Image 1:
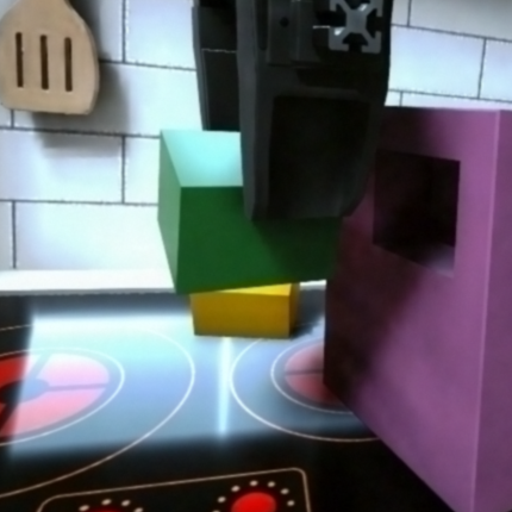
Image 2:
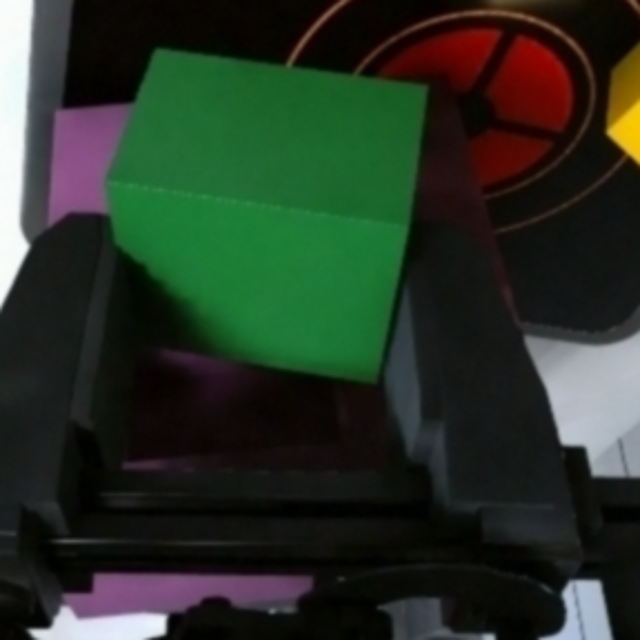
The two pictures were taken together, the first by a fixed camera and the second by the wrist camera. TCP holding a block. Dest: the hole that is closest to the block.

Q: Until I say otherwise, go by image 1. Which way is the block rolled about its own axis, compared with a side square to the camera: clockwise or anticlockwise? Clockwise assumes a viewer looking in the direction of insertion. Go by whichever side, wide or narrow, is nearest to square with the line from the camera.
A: Clockwise
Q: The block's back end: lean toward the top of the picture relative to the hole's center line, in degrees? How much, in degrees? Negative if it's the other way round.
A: 1
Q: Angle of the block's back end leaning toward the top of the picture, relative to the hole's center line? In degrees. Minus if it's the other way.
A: 1
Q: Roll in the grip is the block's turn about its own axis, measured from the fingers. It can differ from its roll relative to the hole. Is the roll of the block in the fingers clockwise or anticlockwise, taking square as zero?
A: Clockwise
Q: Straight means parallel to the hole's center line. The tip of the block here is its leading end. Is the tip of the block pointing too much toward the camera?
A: Yes
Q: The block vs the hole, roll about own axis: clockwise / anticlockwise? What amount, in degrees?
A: Clockwise, 15°
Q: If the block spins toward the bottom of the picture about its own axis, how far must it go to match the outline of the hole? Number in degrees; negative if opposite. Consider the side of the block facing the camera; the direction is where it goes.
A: -15
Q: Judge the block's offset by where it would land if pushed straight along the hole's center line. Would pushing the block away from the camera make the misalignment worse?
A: Yes
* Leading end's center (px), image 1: (315, 202)
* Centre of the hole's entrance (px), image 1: (411, 207)
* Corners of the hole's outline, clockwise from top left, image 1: (376, 148), (460, 160), (453, 279), (372, 244)
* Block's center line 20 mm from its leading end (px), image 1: (239, 203)
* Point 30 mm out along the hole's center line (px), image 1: (311, 213)
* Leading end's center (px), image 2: (268, 297)
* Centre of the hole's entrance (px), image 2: (223, 378)
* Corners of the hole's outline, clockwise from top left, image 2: (108, 322), (329, 300), (350, 440), (105, 464)
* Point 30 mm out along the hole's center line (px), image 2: (206, 278)
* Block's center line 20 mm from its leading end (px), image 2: (271, 215)
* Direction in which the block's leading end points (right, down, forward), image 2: [-0.02, 0.57, 0.82]
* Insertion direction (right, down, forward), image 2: [0.05, 0.57, 0.82]
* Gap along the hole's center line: 24.9 mm
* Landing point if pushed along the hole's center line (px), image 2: (276, 378)
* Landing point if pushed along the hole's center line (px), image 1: (393, 198)
